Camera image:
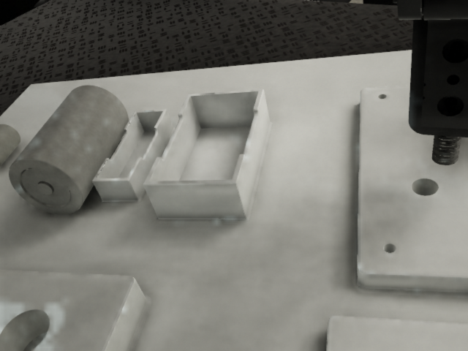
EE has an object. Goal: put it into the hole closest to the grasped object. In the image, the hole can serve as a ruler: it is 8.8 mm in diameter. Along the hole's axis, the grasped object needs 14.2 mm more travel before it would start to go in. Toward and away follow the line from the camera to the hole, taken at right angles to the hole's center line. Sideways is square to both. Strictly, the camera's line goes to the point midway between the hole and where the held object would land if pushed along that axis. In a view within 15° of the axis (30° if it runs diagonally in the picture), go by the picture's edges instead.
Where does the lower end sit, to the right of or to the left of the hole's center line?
Right

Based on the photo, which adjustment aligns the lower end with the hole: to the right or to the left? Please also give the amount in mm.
Left, 6 mm

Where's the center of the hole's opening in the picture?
(424, 186)

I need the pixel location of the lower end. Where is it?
(444, 158)

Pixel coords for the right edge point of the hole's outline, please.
(438, 187)

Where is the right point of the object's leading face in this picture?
(458, 159)

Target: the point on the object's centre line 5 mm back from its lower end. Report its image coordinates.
(446, 147)

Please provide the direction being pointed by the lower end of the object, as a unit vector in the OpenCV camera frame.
[0.18, 0.76, 0.63]

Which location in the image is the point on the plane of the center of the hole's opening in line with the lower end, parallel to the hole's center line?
(441, 189)

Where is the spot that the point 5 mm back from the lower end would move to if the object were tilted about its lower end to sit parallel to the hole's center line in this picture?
(446, 147)

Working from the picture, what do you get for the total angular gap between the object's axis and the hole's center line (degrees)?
2°
